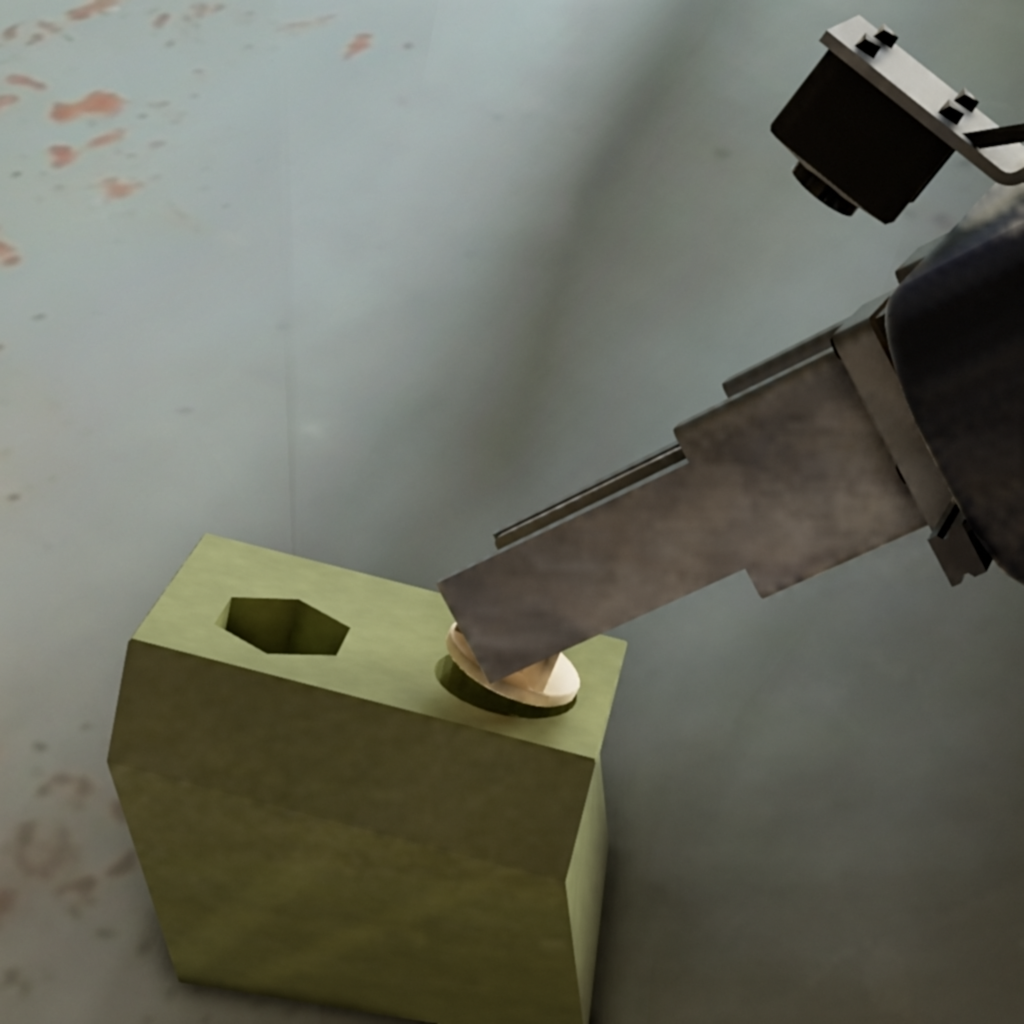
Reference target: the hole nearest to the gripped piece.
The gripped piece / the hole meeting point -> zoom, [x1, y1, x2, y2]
[340, 550, 640, 850]
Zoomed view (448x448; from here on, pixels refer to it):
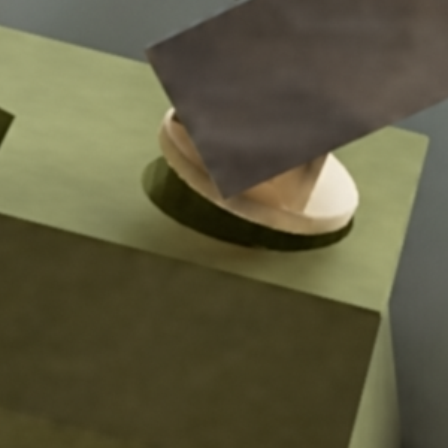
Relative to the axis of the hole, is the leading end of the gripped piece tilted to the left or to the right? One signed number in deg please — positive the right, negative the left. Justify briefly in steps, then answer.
Leading end at (253, 175)
10 mm back along its center line: (288, 101)
If it were straight, that would be at (272, 96)
The difference has a component of 16.9 px to the right
At about 8.9 px/mm, that's 16.9 / 8.9 = 1.9 mm
Its back end leans asin(1.9 / 10) = 11° that way, so its leading end points to the left
Answer: -11
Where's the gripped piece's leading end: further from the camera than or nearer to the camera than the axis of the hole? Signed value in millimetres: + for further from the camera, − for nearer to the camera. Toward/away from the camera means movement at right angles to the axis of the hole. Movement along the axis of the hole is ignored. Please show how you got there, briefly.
Leading end at (253, 175), hole at (247, 199)
Gap along the axis ≈ 4.8 mm
Pushed straight in, it lands at (244, 213)
Its miss has a component of 14.0 px nearer to the camera
Scale that way ≈ 3.72 px/mm
Offset = 14.0 / 3.72 = 3.8 mm
Answer: -3.8
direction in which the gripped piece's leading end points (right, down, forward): [-0.39, 0.85, 0.35]
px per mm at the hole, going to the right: 8.7
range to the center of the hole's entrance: 46.6 cm
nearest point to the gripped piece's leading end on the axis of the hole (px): (256, 162)
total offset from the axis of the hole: 3.8 mm
